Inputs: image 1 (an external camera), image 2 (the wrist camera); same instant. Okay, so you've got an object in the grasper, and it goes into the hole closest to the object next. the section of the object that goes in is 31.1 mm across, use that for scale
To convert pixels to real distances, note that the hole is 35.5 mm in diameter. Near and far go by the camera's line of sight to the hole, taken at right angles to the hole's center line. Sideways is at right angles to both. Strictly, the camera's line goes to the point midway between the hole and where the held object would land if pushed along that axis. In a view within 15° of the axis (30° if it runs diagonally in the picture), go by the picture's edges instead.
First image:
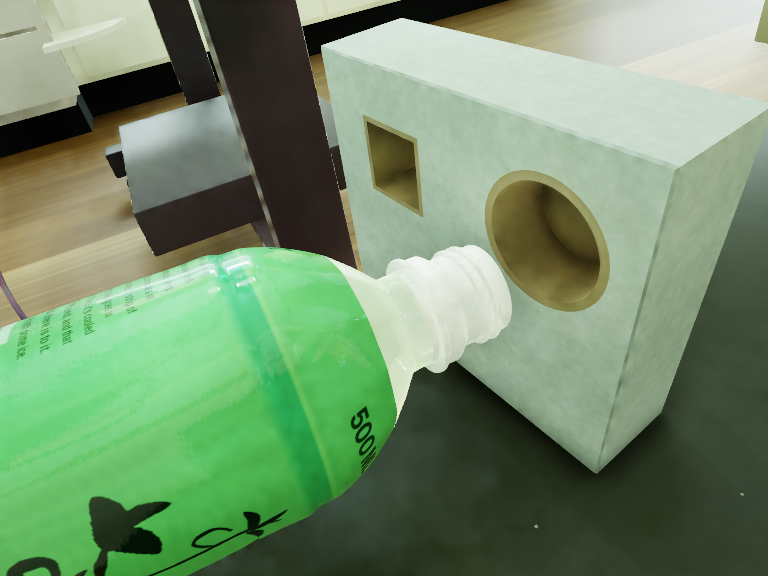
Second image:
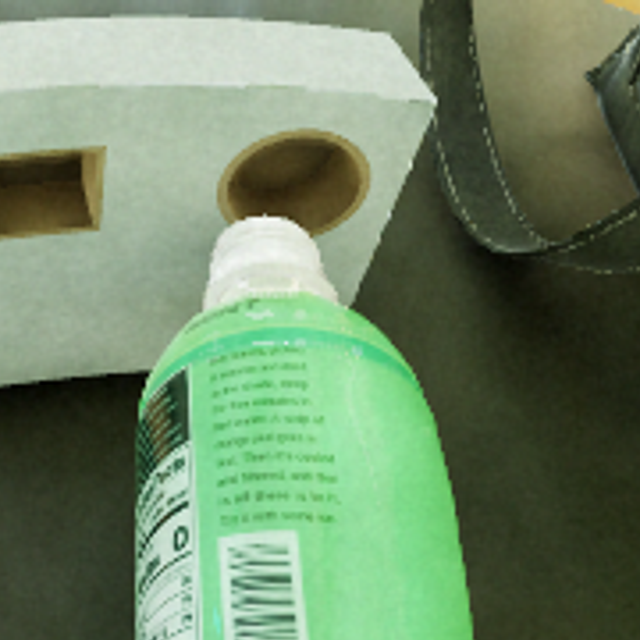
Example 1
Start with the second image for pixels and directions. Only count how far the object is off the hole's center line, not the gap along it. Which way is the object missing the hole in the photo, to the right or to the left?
It's missing it to the left.
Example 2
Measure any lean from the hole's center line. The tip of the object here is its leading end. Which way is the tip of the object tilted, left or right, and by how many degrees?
Right, 8.6 degrees
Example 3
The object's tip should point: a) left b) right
a
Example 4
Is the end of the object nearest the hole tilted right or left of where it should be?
right
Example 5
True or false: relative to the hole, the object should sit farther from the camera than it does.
False
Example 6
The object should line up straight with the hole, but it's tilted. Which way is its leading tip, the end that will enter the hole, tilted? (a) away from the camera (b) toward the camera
a
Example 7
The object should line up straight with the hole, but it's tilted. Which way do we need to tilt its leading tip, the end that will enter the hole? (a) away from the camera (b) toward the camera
b
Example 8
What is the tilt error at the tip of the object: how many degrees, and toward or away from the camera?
6.1° away from the camera
